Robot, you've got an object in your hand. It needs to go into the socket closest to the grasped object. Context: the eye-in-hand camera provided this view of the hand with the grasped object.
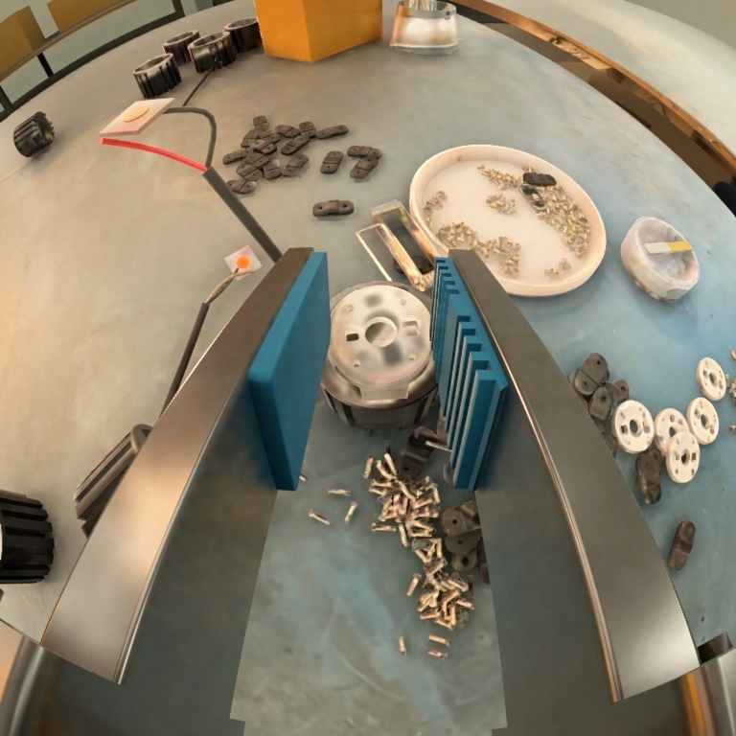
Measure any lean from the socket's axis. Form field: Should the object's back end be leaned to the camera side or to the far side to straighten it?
The back end should be leaned 4.1° to the far side.

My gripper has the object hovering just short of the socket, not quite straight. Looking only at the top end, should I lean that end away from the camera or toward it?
Away from the camera.

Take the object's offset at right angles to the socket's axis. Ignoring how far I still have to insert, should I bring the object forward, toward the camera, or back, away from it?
I should bring it back.
